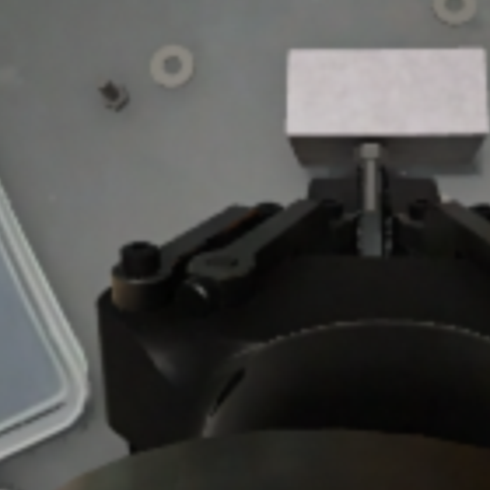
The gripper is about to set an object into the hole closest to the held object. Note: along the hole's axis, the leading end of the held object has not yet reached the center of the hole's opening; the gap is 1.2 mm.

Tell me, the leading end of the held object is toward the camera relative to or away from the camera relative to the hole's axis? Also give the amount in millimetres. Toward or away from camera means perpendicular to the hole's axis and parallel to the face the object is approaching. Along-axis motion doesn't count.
Can't tell exactly from this view: probably between 9.0 mm toward and 10.0 mm away. A closer look or another angle would help.
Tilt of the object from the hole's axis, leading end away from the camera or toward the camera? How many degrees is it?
0°
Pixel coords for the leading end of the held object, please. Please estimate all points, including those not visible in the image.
(370, 148)
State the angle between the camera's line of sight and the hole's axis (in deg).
76°
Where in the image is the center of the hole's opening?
(370, 147)
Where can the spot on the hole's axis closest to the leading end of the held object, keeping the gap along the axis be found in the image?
(370, 151)
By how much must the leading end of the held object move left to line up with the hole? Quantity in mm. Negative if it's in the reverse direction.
0.0
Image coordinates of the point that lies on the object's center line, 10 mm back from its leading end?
(370, 180)
